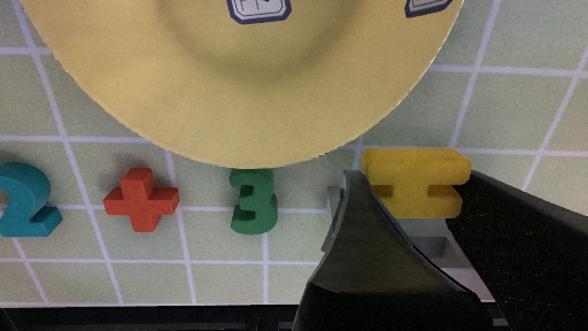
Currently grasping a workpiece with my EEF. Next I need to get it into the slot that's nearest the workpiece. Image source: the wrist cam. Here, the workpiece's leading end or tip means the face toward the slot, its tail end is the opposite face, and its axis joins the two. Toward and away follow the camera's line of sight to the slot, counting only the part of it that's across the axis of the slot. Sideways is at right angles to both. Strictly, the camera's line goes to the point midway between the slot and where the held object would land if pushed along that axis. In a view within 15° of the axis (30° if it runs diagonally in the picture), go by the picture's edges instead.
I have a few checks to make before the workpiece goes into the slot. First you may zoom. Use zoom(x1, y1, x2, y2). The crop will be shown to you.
zoom(310, 110, 530, 330)
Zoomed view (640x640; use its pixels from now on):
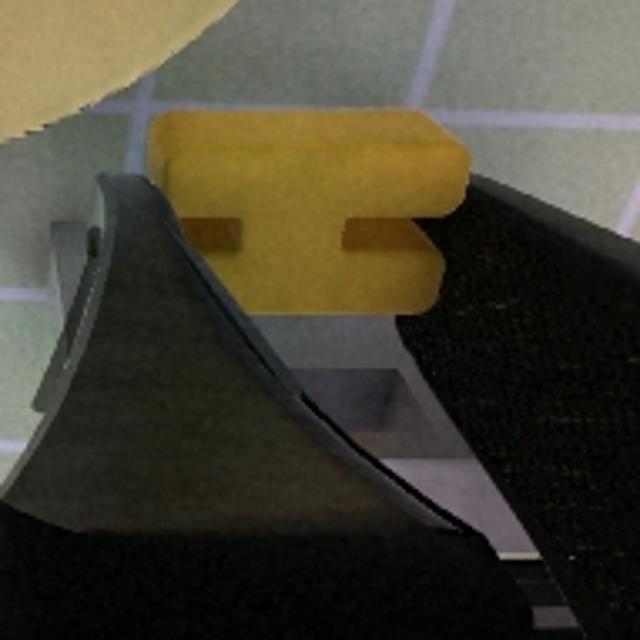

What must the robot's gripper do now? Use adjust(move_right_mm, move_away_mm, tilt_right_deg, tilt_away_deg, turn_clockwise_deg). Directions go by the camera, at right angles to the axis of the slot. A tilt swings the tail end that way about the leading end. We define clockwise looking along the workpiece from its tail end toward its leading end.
adjust(3.5, 2.6, 1, -3, 0)

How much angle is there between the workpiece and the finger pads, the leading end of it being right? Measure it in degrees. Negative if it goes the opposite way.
1

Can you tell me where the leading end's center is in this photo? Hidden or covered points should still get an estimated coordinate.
x=276, y=291

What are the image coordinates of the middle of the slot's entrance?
x=285, y=398

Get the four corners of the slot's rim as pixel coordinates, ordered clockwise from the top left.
x=148, y=367, x=397, y=368, x=436, y=431, x=163, y=430

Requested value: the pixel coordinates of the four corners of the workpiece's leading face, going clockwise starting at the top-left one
x=135, y=267, x=392, y=267, x=432, y=318, x=150, y=317

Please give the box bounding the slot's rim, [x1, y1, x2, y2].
[148, 367, 436, 431]

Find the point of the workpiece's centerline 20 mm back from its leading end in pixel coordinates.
x=302, y=146

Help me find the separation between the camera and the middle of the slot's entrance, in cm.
13.3 cm

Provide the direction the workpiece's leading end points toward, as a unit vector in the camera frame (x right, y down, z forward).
[0.01, 0.90, 0.43]

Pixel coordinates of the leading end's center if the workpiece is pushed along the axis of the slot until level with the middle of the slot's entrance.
x=255, y=403
